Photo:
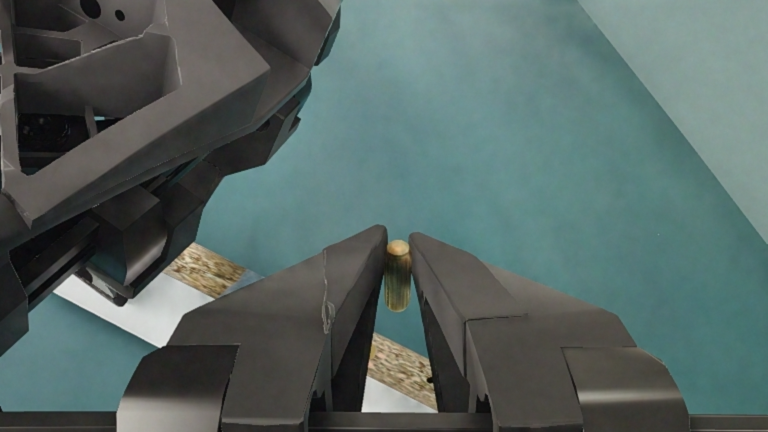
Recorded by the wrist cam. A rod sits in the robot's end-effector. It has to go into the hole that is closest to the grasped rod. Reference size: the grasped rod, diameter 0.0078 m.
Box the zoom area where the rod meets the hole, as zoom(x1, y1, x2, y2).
zoom(290, 190, 480, 380)
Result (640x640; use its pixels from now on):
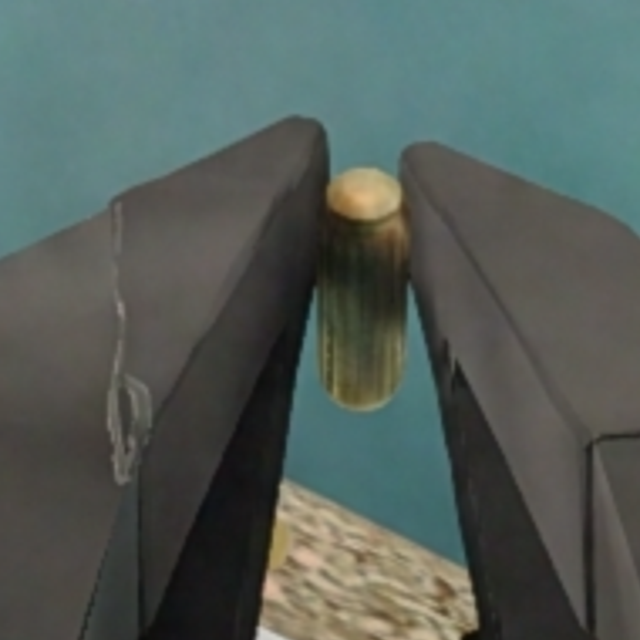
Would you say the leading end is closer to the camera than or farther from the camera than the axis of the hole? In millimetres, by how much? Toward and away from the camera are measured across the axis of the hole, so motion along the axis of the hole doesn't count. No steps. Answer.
farther, 6.4 mm
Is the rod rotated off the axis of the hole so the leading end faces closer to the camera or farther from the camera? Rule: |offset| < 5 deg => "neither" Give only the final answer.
neither
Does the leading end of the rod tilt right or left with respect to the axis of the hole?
right
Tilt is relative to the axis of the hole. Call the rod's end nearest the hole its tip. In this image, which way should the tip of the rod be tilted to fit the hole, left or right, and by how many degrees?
Left, 12.8 degrees
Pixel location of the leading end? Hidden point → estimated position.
[360, 385]
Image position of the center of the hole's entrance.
[247, 537]
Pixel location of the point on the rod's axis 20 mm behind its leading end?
[363, 232]
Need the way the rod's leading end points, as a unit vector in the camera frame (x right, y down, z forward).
[0.01, 0.74, 0.68]
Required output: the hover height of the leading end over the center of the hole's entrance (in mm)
20.0 mm
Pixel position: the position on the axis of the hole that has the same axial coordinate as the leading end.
[288, 421]
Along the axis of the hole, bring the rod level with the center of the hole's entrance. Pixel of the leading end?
[315, 502]
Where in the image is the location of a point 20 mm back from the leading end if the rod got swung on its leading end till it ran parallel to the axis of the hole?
[414, 248]
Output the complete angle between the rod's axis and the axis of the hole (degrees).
12.8 deg
